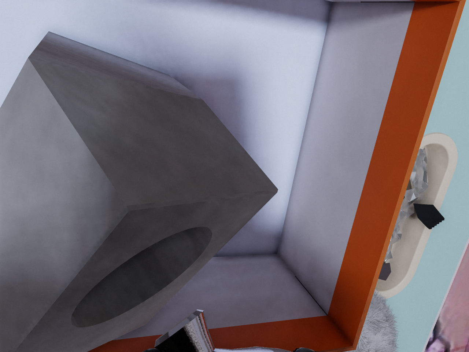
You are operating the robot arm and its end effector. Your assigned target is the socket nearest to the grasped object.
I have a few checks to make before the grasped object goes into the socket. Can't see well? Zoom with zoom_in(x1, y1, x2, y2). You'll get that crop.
zoom_in(0, 62, 290, 352)
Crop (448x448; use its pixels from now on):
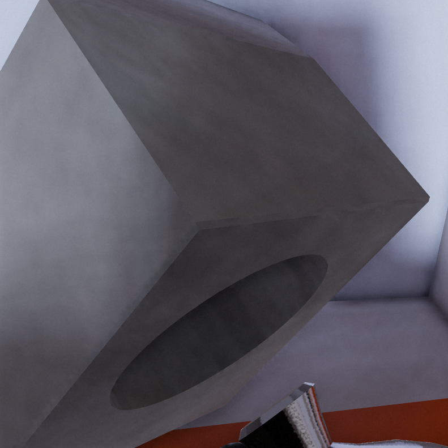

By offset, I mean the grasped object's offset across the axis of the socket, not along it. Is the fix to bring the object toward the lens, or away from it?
Toward the lens, 2.0 mm.

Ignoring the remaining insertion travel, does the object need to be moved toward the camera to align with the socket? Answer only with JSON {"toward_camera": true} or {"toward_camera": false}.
{"toward_camera": true}

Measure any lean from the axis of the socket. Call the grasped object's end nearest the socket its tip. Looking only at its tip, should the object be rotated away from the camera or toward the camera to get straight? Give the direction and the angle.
Away from the camera, 10°

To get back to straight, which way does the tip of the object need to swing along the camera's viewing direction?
Away from the camera
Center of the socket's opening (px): [227, 332]
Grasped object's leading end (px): [273, 405]
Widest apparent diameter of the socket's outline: 260 px
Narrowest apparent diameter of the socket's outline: 67 px
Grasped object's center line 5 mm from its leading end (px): [292, 435]
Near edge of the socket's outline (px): [206, 299]
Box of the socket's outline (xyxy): [109, 254, 327, 410]
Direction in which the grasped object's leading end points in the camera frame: [-0.58, -0.80, 0.18]

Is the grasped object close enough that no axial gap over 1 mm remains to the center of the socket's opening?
No
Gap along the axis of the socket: 12.2 mm
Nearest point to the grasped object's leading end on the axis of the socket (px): [272, 403]
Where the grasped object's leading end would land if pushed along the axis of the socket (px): [229, 336]
